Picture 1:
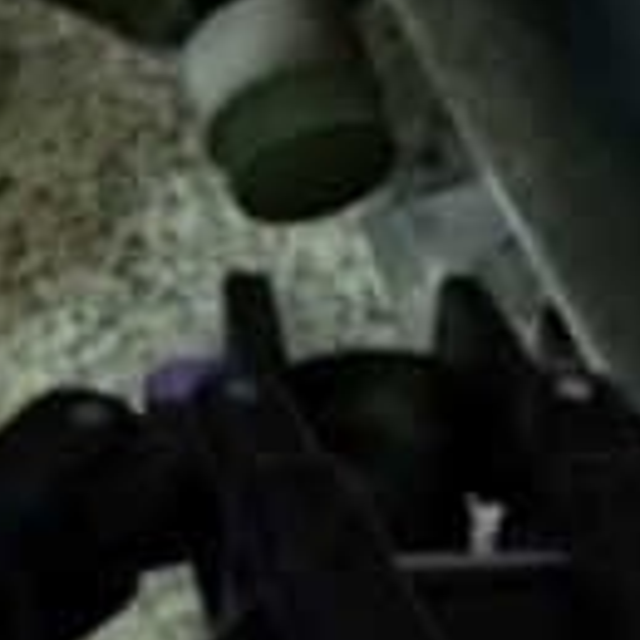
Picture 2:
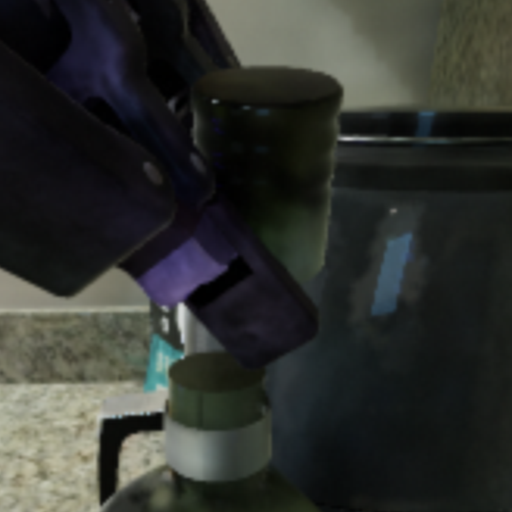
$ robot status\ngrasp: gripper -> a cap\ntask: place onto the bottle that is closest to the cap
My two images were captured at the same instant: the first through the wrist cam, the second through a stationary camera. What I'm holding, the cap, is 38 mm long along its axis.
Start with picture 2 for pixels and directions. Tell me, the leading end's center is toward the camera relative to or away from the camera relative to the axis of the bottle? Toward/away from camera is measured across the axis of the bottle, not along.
toward

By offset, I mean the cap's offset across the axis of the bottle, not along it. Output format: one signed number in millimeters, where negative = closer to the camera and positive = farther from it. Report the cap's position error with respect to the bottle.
-2.5

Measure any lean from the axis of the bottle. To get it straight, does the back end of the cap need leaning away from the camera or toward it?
Away from the camera

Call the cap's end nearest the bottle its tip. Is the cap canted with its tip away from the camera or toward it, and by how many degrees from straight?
Tip away from the camera, 14°

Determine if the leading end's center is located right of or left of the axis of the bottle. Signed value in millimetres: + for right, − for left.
11.2

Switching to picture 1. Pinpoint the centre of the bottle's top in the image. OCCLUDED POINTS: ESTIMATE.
(317, 176)

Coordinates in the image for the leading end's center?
(363, 387)

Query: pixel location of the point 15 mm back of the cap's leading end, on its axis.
(368, 481)

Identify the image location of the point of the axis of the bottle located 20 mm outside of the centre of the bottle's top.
(357, 286)

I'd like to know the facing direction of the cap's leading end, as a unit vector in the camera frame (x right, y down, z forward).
[0.00, -0.93, 0.37]

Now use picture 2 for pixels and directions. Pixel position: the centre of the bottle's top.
(216, 370)

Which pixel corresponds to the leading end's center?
(260, 257)

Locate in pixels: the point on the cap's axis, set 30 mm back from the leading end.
(265, 125)

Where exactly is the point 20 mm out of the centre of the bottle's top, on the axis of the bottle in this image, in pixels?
(215, 299)

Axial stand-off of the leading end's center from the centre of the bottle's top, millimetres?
31.5 mm

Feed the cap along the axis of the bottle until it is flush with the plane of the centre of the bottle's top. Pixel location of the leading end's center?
(258, 374)

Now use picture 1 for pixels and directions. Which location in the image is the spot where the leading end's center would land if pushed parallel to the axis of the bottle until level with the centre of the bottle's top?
(304, 216)

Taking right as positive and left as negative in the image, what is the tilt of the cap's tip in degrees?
14°

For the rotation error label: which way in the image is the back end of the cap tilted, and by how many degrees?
Left, 14°
